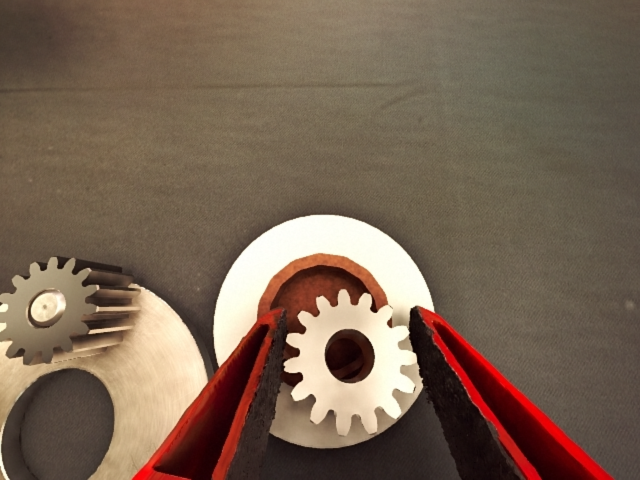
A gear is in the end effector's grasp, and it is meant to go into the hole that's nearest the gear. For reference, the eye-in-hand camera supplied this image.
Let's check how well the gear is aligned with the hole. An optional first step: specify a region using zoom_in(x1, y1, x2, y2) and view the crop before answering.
zoom_in(110, 110, 480, 480)
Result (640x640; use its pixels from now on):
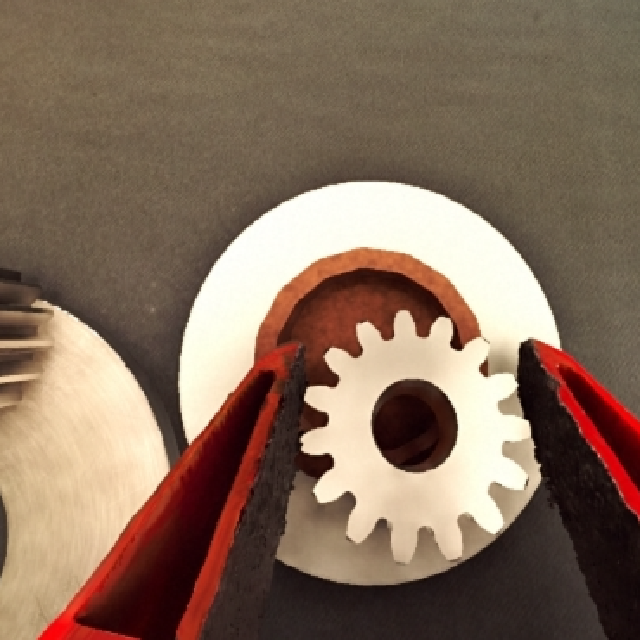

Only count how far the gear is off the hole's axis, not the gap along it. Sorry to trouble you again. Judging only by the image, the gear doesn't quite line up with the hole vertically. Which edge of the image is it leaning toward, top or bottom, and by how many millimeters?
Bottom, 14.4 mm

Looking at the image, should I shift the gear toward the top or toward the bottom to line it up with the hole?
Shift it toward the top of the image.

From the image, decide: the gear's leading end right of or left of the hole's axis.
right

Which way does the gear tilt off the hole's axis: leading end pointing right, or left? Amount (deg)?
0°

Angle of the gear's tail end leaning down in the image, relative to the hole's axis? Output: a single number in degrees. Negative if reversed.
-13

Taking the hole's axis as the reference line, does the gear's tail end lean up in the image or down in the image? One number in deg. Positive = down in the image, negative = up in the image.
-13
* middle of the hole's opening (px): [369, 363]
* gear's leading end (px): [406, 429]
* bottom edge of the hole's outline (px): [369, 468]
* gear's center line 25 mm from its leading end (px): [414, 423]

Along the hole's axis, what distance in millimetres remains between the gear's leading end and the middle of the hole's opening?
Hard to tell from nearly end-on: roughly 0 to 9 mm. A side view would settle it.
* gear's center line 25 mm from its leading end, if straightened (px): [414, 457]
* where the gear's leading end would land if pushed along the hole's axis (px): [404, 424]
